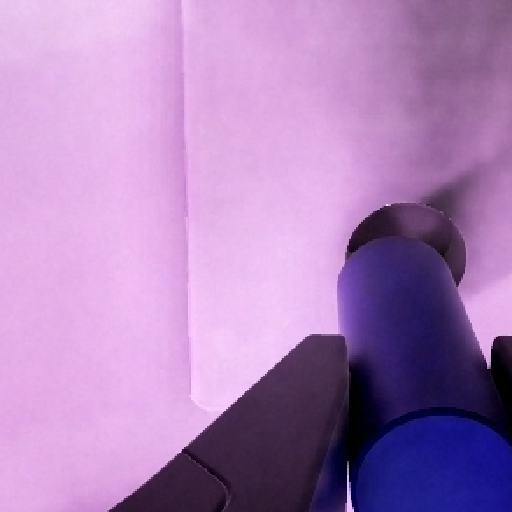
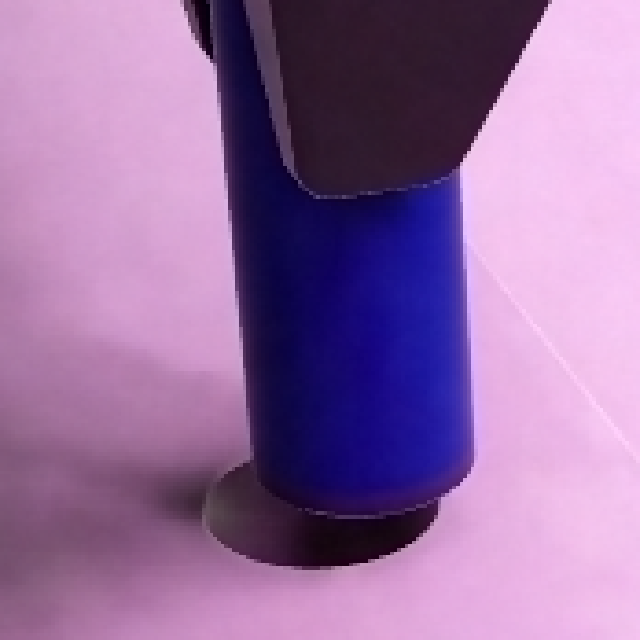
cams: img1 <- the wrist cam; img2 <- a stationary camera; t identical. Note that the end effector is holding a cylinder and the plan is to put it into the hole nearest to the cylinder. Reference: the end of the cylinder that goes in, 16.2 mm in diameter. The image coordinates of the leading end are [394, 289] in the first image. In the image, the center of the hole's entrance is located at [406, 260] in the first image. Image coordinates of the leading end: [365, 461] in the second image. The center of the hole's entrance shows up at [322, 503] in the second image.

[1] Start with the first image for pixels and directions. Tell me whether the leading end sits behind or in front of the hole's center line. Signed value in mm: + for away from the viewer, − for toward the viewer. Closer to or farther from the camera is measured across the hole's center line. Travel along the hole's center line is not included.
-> 2

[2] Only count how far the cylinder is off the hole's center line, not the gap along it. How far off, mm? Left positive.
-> 2 mm

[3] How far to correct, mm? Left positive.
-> -2 mm
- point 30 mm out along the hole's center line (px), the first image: [428, 353]
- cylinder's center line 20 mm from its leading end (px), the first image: [407, 352]
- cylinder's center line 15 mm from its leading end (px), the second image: [354, 282]
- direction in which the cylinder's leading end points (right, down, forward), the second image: [-0.07, 0.83, 0.55]
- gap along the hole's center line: 4 mm
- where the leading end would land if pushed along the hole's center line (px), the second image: [367, 507]
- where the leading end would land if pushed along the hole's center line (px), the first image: [392, 279]

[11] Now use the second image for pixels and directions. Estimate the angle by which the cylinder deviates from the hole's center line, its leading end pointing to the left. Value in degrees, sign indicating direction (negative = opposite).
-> 0
